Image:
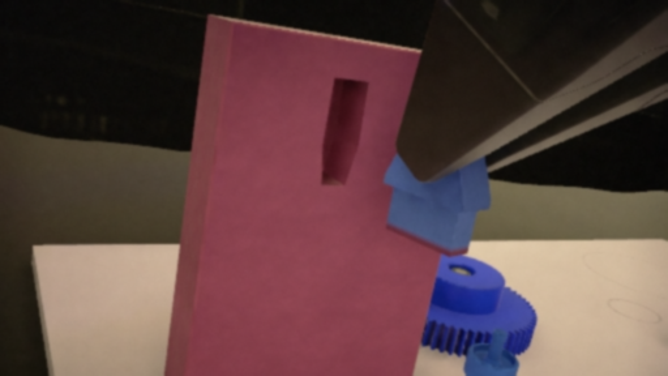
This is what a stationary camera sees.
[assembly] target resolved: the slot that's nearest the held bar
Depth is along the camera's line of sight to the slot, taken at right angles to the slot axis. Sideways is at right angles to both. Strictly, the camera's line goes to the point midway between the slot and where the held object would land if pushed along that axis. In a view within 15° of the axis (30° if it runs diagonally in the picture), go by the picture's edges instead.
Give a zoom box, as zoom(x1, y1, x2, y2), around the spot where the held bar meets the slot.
zoom(300, 0, 530, 230)
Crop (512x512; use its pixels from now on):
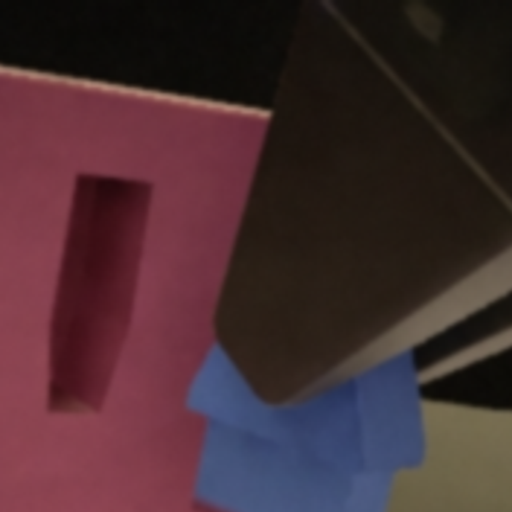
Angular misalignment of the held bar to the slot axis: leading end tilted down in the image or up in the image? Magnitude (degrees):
down, 7 degrees
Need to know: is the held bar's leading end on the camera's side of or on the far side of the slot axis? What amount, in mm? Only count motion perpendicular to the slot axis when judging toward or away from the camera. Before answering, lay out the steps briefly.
Leading end at (222, 378), slot at (95, 298)
Gap along the axis ≈ 22.4 mm
Pushed straight in, it lands at (116, 322)
Its miss has a component of 29.6 px away from the camera
Scale that way ≈ 7.59 px/mm
Offset = 29.6 / 7.59 = 3.9 mm
So: far side, 3.9 mm
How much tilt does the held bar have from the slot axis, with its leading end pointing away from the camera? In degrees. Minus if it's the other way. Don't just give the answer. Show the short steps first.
If it were straight, the held bar would be seen about 37° from end-on
It's seen about 51° from end-on
Its tail end leans 51 - 37 = 14° away from the camera, so its leading end points towards the camera
So: -14
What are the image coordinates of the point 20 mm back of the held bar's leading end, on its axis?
(385, 436)
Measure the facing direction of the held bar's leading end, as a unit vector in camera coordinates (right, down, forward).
[-0.66, -0.28, 0.70]
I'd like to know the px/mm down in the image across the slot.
9.0
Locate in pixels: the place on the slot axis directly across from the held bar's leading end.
(200, 352)
